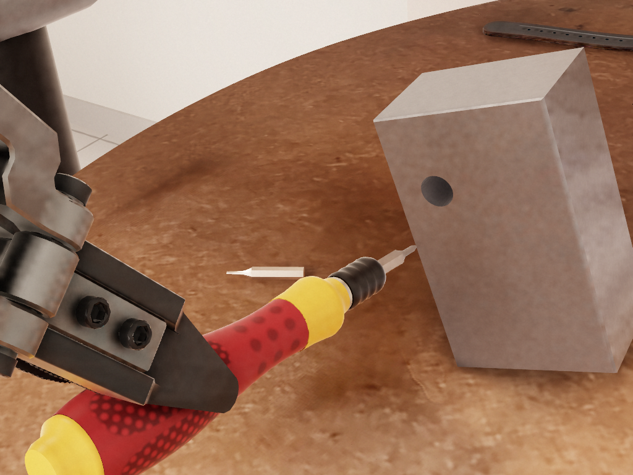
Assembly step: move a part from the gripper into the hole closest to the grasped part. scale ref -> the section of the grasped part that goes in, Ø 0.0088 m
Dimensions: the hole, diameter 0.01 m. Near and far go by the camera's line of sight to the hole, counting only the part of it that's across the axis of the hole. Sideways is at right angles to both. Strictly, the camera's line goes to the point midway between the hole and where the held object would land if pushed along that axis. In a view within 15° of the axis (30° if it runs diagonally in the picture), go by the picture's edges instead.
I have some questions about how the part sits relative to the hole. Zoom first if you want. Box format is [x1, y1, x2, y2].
[280, 120, 520, 360]
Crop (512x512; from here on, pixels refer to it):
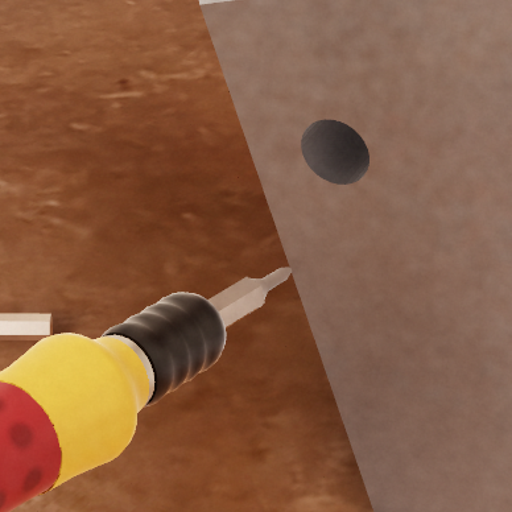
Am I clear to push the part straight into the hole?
Not yet. Tilt the part's tail end 13° right and 3° away from the camera, pivoting on its leading end. Move the part 5.2 mm left and 2.9 mm toward the camera. Then slide it straight in.
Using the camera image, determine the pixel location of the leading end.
(290, 269)
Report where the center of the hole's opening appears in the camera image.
(335, 152)
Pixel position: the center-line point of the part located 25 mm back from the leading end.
(174, 340)
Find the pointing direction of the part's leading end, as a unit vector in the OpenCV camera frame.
[0.62, -0.33, 0.71]
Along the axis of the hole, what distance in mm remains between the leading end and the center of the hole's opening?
20.7 mm
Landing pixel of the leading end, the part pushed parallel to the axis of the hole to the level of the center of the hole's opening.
(354, 189)
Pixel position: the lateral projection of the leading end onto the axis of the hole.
(269, 230)
